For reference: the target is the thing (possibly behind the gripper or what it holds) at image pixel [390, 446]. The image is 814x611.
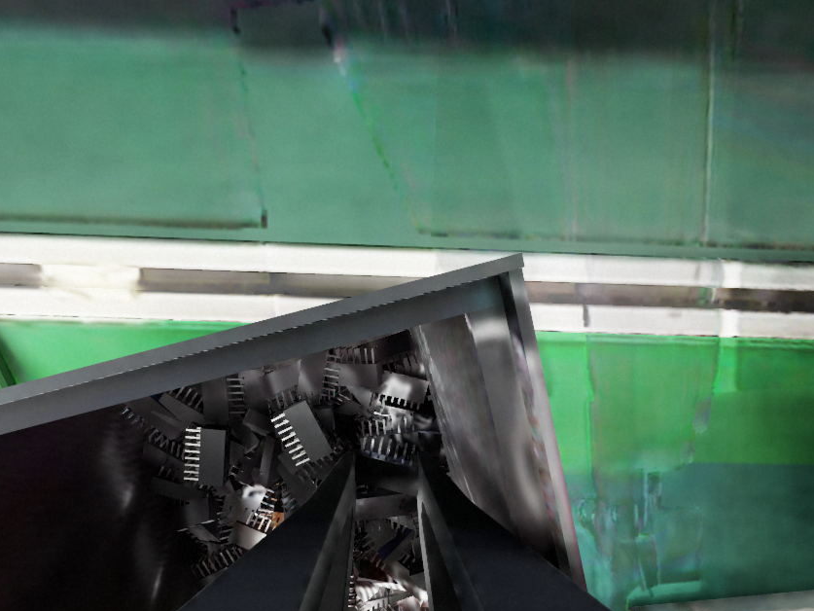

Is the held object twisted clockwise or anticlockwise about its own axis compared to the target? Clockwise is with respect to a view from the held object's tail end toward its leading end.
clockwise

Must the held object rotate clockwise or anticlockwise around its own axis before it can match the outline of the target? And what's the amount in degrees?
18° anticlockwise

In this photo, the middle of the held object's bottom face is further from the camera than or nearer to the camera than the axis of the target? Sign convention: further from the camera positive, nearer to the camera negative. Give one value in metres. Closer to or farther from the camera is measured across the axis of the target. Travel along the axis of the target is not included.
-0.0002

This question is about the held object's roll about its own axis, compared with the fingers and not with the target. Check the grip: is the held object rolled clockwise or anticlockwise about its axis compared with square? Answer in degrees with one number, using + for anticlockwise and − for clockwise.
-12

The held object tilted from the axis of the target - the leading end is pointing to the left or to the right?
right

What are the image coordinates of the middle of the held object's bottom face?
(390, 461)

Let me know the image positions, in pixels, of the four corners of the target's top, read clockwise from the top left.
(359, 437), (418, 431), (420, 454), (362, 461)

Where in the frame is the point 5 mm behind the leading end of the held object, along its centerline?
(388, 467)

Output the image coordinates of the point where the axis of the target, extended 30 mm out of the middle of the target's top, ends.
(395, 487)

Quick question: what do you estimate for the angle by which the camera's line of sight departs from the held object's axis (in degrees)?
22

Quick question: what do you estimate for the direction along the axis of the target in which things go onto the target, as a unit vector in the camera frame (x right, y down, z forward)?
[-0.03, -0.12, 0.99]

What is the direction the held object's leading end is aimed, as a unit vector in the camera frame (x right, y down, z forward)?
[0.13, -0.08, 0.99]

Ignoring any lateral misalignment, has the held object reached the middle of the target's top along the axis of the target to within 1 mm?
no

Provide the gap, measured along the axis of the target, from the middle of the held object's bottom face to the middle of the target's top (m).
0.0129

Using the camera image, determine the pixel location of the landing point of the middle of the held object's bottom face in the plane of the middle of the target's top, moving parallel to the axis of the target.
(388, 446)

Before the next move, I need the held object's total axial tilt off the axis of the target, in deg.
9
